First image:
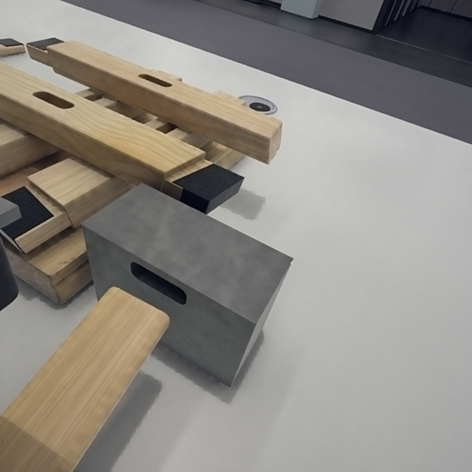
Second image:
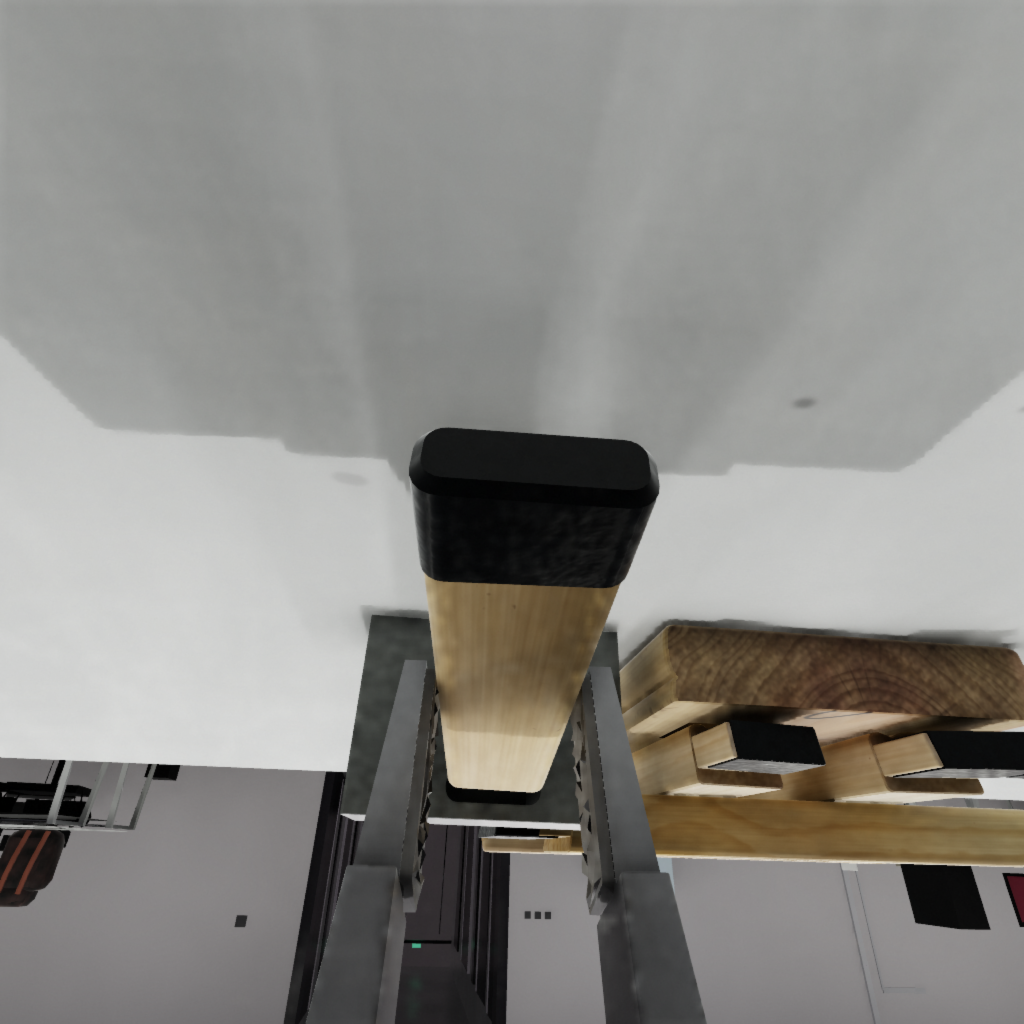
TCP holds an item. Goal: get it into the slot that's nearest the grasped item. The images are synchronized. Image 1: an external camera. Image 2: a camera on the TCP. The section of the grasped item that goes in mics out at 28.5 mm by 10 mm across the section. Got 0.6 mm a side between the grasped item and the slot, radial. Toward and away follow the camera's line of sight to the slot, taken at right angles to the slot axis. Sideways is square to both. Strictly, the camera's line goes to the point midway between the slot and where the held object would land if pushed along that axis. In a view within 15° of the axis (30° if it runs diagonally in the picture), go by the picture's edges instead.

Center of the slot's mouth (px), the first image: (157, 283)
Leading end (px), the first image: (141, 303)
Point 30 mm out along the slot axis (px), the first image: (106, 336)
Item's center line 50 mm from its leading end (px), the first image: (45, 430)
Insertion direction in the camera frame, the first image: [0.47, -0.55, 0.69]
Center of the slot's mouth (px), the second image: (493, 783)
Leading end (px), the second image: (496, 773)
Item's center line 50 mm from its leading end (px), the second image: (503, 715)
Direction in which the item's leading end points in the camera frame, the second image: [-0.05, 0.61, 0.79]
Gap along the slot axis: 11 mm
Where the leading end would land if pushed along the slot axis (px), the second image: (493, 777)
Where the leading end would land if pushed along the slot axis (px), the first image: (158, 286)

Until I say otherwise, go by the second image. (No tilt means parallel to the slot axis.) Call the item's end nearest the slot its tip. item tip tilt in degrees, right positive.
3

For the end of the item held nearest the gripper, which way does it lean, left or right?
left

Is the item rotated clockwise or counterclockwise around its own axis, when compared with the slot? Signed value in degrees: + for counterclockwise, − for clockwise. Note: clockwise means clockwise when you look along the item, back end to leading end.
-1

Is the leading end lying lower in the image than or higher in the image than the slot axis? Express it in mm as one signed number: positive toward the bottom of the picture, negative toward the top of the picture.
-2

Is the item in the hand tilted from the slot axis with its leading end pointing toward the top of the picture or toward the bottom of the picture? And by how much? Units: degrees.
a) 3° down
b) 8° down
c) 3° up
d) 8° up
b

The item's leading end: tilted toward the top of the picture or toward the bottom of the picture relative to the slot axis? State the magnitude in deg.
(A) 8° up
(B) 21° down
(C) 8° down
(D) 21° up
C

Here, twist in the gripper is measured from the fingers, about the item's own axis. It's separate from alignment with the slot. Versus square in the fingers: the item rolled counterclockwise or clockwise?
Clockwise

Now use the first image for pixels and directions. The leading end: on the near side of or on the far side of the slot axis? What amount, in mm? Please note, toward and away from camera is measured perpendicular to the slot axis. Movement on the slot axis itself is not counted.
Far side, 1 mm

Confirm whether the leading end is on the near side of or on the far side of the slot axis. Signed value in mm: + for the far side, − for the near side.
1
